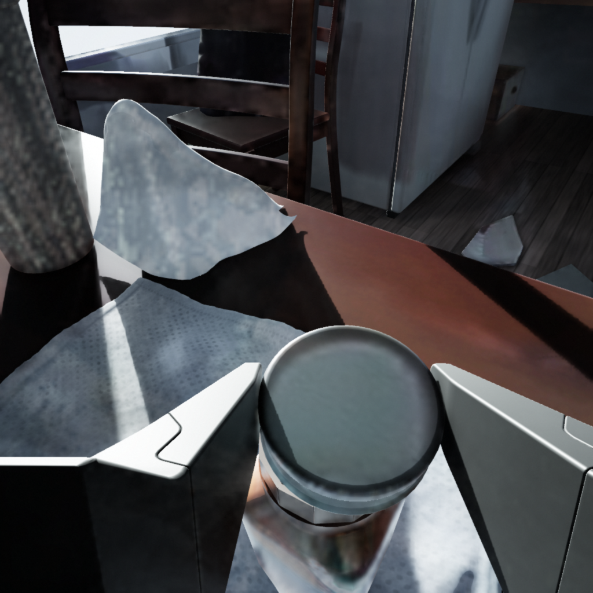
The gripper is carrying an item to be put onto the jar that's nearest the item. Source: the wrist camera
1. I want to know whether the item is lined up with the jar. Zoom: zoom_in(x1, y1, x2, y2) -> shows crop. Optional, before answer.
zoom_in(200, 263, 530, 593)
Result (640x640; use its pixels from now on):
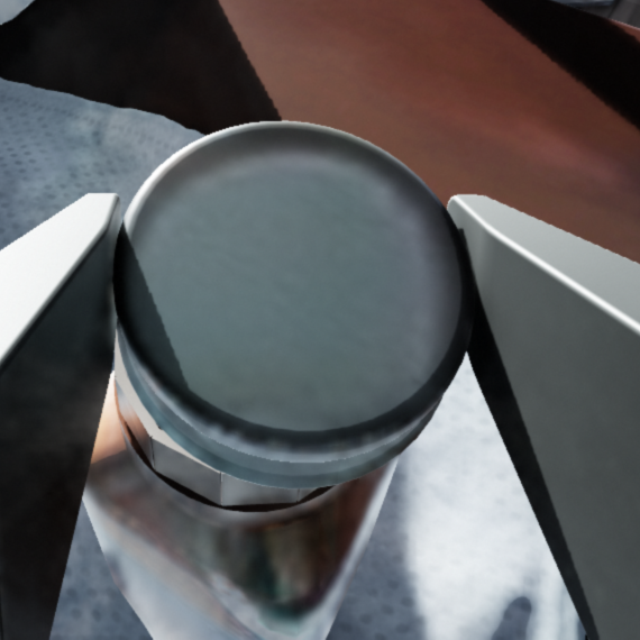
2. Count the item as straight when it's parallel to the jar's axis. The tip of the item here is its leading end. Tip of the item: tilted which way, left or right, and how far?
3° to the left
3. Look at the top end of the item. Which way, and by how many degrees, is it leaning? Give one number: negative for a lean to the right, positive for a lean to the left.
-3°
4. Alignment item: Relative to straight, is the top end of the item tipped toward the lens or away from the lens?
The top end is tipped 8° toward the lens.
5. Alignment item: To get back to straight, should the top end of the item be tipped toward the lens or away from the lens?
The top end should be tipped 8° away from the lens.
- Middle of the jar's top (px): (247, 337)
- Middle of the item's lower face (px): (282, 309)
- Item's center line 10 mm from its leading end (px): (290, 272)
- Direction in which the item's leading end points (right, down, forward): [0.00, 0.66, 0.75]
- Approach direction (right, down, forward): [0.03, 0.76, 0.65]
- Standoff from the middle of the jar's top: 0.0066 m
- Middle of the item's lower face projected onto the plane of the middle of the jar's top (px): (280, 338)
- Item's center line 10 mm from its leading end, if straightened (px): (286, 261)
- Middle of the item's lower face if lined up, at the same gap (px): (248, 308)
